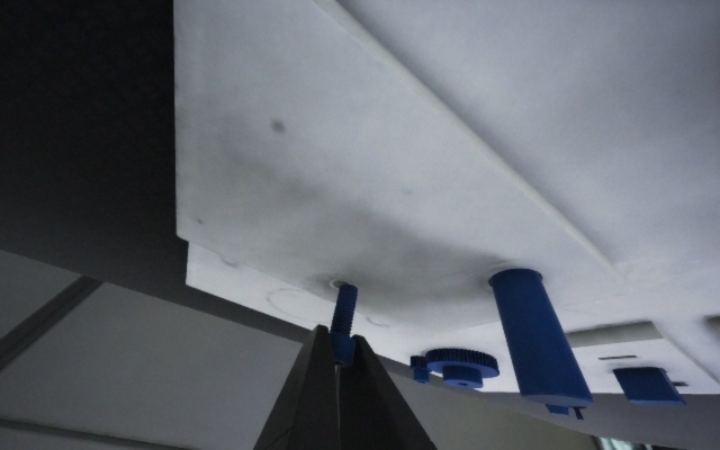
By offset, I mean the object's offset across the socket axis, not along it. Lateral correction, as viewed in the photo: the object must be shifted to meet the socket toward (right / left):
Left
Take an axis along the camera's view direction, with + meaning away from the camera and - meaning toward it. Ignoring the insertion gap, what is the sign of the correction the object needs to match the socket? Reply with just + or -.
+
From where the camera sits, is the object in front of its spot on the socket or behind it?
in front
